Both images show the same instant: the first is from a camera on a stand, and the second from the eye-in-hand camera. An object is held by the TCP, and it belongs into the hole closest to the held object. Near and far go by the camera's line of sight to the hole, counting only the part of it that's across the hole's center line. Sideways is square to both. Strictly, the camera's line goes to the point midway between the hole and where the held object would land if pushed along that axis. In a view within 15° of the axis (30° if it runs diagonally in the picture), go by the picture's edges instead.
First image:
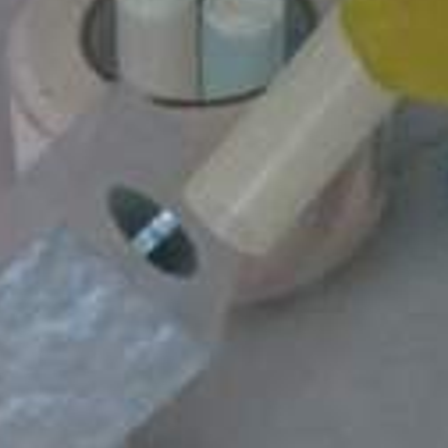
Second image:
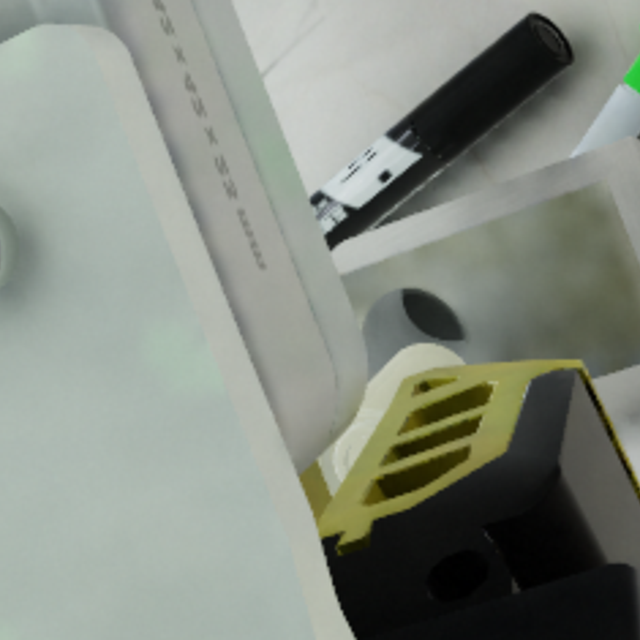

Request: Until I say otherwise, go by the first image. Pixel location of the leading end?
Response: [225, 221]
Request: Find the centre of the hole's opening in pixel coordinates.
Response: [153, 231]
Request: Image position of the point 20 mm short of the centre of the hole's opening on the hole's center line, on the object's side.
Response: [249, 140]
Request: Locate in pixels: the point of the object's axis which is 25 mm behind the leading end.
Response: [337, 88]
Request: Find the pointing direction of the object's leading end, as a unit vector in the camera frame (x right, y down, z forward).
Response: [-0.52, 0.72, 0.46]
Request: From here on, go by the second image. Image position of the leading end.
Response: [428, 391]
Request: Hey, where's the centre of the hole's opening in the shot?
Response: [413, 340]
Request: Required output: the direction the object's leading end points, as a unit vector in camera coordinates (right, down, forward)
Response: [0.20, -0.23, 0.95]
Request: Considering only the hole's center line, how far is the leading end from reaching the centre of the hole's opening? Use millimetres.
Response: 7.7 mm
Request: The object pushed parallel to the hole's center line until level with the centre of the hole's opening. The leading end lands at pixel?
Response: [440, 374]
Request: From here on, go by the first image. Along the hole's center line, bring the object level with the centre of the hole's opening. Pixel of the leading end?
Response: [189, 255]
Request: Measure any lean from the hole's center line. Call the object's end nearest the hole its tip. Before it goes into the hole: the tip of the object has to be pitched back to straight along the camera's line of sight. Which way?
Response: Away from the lens
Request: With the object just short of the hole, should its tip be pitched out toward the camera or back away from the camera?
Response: Back away from the camera
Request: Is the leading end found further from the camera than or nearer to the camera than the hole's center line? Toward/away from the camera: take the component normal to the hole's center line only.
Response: Further
